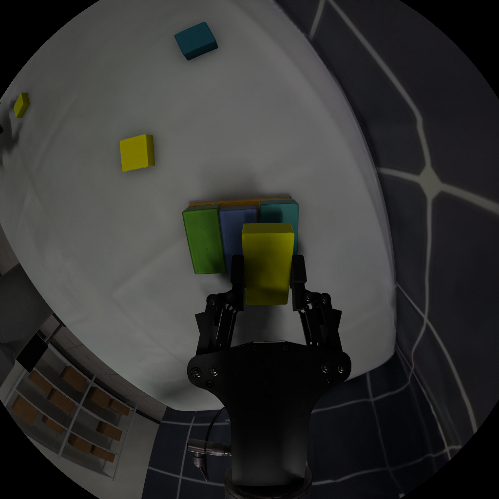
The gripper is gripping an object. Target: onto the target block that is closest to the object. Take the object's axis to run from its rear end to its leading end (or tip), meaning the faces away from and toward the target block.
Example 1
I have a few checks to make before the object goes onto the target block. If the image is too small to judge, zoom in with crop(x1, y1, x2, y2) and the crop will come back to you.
crop(140, 170, 300, 330)
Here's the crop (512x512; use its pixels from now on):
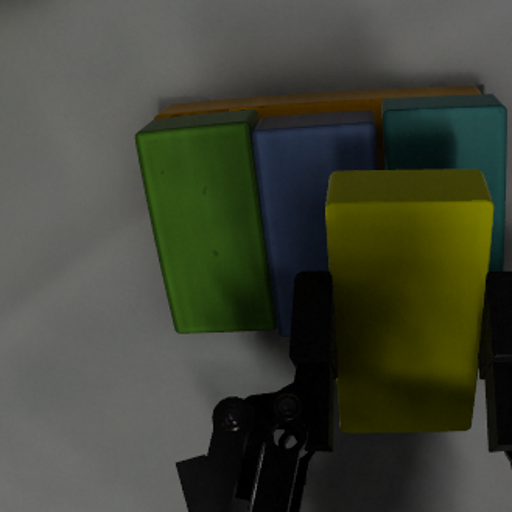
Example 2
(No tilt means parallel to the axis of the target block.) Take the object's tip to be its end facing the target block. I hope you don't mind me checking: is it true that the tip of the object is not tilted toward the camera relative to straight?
No
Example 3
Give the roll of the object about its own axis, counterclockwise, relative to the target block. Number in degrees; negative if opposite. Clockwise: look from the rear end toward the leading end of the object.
-2
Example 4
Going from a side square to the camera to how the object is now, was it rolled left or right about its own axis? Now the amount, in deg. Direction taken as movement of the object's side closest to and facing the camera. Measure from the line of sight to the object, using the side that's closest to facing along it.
Right, 4°
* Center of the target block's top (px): [322, 238]
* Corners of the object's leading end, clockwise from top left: [329, 170], [483, 167], [465, 390], [342, 392]
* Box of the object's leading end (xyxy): [329, 167, 483, 392]
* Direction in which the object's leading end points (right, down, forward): [0.03, -0.53, 0.85]
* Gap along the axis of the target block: 28 mm
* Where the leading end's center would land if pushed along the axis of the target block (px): [399, 240]
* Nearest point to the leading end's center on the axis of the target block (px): [315, 291]
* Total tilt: 6°
